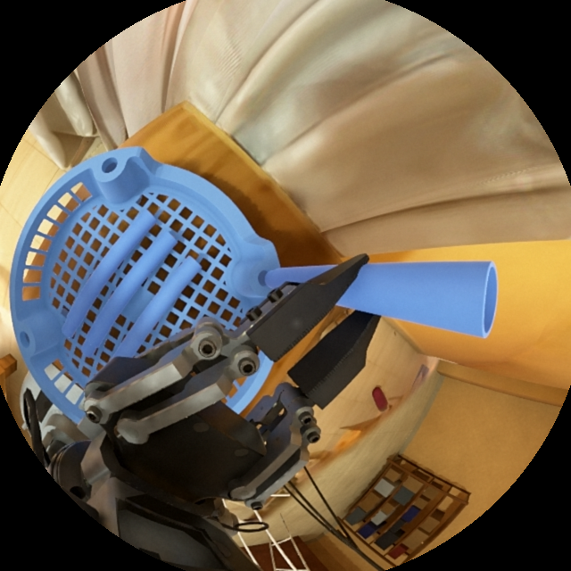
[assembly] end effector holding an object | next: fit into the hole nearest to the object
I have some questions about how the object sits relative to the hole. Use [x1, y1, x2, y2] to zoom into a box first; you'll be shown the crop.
[200, 230, 300, 330]
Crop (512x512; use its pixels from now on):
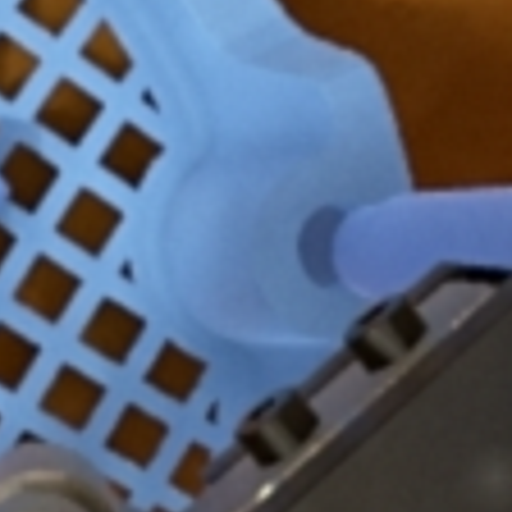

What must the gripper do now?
Swing the object's tail end 6 degrees farther from the camera, pivoting on its leading end. Shift the object 1.7 mm closer to the camera. Then push it straight in.

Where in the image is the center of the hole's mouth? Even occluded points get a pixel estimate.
(340, 246)

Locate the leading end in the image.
(375, 251)

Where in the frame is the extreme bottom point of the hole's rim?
(338, 292)

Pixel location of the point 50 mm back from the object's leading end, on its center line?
(480, 260)

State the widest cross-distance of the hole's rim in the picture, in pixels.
91 px

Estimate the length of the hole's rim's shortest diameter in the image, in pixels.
84 px

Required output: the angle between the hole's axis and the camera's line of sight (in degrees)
22 degrees

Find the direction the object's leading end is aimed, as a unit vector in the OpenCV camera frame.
[-0.37, -0.06, 0.93]

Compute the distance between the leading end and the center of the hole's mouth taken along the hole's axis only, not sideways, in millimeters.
13.4 mm

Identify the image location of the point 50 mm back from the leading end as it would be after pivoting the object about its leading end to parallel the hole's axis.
(508, 259)

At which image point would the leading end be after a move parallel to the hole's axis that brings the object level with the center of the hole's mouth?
(348, 249)

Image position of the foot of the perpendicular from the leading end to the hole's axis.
(367, 248)

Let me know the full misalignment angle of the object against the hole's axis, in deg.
6 degrees
